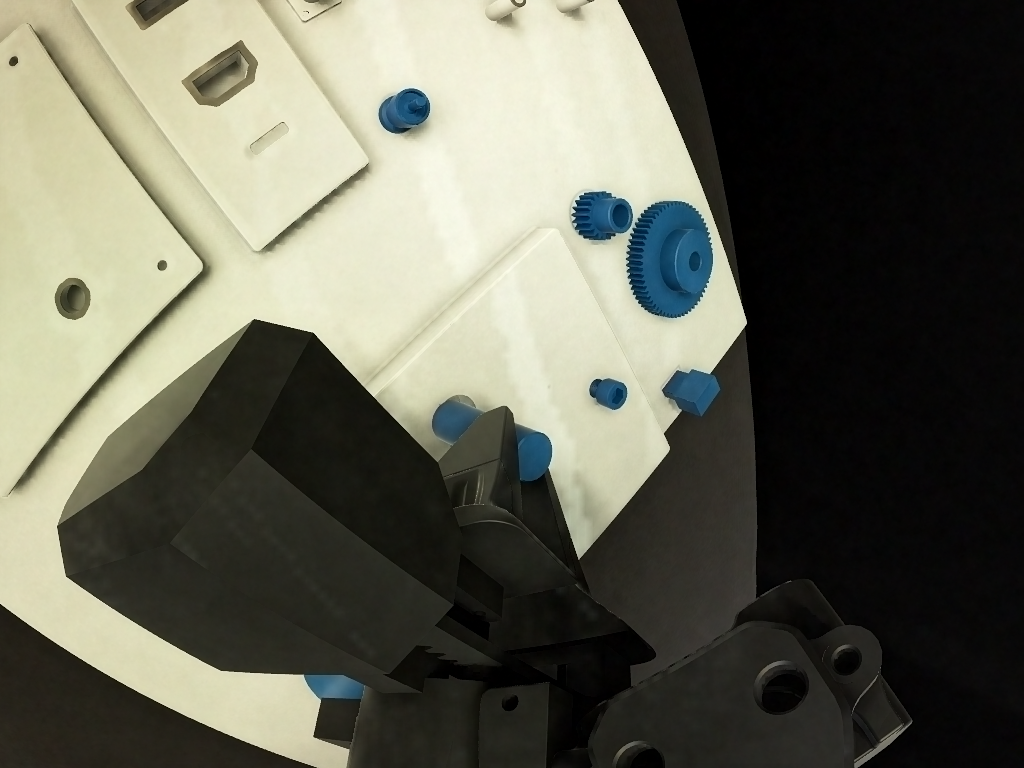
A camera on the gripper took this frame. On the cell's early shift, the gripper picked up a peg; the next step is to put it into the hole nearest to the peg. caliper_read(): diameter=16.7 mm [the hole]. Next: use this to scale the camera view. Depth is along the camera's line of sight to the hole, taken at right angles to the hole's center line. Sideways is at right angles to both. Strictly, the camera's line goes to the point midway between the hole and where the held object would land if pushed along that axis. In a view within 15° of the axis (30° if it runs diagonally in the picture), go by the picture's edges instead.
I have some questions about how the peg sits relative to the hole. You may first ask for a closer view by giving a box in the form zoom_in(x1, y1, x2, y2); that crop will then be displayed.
zoom_in(390, 360, 590, 560)
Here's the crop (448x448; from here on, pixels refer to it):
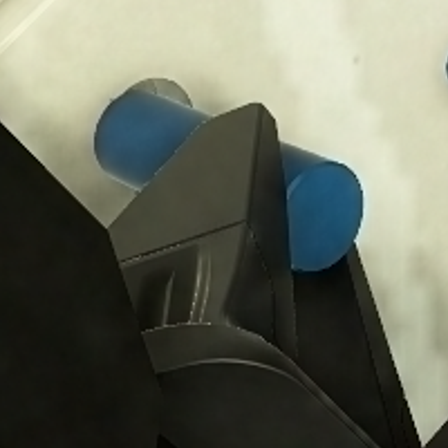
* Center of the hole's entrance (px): (151, 125)
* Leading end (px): (133, 135)
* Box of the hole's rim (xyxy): [108, 78, 193, 171]
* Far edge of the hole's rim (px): (185, 146)
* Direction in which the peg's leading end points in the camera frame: [-0.62, -0.18, 0.77]
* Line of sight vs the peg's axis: 35°
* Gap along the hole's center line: 0.0045 m
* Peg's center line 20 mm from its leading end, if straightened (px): (193, 174)
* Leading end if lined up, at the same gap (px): (164, 132)
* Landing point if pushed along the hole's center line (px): (121, 127)

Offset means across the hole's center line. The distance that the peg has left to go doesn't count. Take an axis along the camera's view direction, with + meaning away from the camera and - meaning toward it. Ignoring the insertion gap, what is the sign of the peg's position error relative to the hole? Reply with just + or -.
-

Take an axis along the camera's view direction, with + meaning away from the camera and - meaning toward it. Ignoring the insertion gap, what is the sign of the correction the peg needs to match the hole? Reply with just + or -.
+

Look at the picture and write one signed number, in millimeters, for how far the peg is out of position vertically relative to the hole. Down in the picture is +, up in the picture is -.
+3.2 mm

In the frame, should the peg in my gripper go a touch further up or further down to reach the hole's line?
up

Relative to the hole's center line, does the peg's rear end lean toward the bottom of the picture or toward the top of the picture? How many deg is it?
Up, 5°

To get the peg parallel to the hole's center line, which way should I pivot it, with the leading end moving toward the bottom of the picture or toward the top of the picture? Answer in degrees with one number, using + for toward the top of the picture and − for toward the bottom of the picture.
5

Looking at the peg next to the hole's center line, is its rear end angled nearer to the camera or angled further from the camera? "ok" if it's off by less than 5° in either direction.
ok

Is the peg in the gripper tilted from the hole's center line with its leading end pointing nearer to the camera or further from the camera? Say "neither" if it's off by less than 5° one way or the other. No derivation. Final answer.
neither
